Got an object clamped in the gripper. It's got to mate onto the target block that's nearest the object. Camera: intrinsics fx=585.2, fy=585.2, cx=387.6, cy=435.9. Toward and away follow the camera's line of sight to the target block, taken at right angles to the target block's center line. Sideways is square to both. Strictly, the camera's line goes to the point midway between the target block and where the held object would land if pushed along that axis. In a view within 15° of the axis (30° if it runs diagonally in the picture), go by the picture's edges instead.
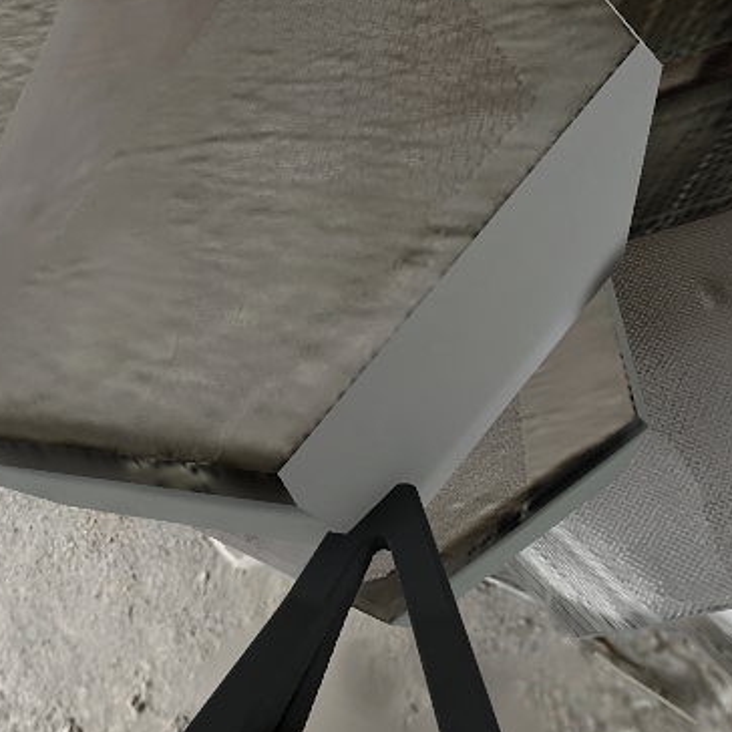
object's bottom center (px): [286, 261]
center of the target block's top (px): [360, 328]
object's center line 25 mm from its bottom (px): [255, 215]
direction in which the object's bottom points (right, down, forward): [0.24, 0.33, 0.91]
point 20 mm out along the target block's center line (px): [346, 302]
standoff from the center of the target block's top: 33.2 mm
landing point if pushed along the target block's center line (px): [316, 309]
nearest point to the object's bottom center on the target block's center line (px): [335, 282]
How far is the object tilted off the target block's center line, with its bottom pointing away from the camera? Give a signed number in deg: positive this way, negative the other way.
-1.0
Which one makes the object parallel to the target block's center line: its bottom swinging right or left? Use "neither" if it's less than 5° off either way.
neither
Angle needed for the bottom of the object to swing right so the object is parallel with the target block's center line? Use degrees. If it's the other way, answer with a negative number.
-1.4
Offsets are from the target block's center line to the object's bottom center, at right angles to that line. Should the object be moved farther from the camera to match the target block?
No
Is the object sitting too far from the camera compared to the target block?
Yes
